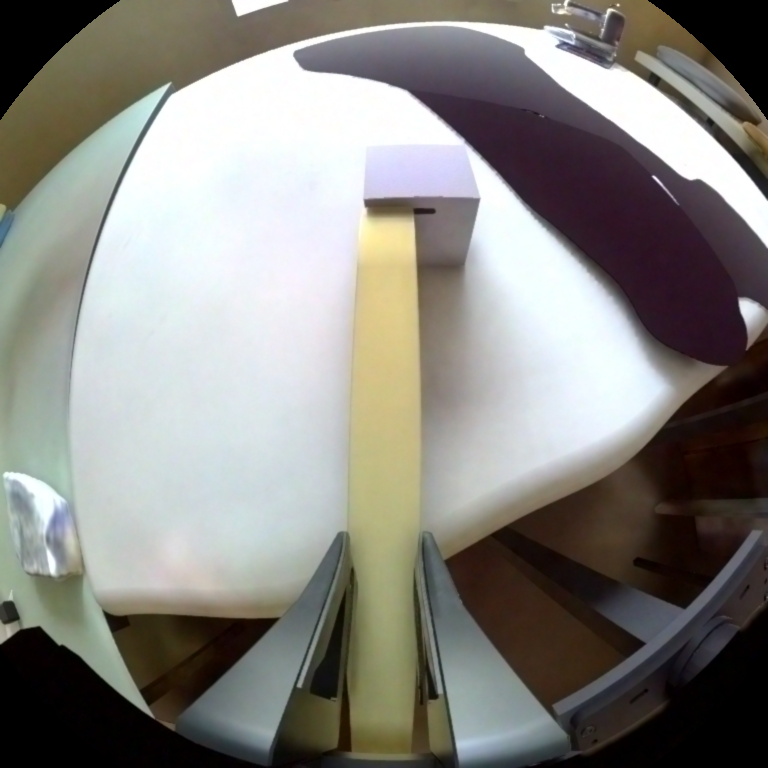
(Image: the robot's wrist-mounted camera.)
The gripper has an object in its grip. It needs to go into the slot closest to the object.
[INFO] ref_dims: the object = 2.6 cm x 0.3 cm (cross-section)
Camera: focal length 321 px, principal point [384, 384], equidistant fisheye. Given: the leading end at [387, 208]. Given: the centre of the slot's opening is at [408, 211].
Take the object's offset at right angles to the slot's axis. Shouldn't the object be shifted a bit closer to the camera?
No

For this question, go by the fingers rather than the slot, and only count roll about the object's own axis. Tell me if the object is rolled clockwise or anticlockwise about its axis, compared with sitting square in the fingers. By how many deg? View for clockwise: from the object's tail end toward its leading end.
0.3 degrees clockwise

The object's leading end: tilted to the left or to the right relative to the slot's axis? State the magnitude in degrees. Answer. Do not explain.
0.8 degrees right

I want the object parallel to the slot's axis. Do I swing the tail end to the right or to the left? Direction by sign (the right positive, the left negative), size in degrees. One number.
0.8

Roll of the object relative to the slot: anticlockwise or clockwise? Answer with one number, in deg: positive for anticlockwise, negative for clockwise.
-1.2

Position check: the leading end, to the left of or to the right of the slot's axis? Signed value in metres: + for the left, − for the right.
0.0109

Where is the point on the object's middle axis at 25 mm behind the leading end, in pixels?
[386, 245]

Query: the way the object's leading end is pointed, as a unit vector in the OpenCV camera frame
[0.01, -0.96, 0.27]

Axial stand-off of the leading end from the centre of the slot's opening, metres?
0.0006 m

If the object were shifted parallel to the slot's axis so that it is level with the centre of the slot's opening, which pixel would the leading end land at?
[387, 208]

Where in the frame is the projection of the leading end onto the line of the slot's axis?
[408, 212]

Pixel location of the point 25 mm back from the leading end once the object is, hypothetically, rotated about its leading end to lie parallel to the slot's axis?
[387, 245]
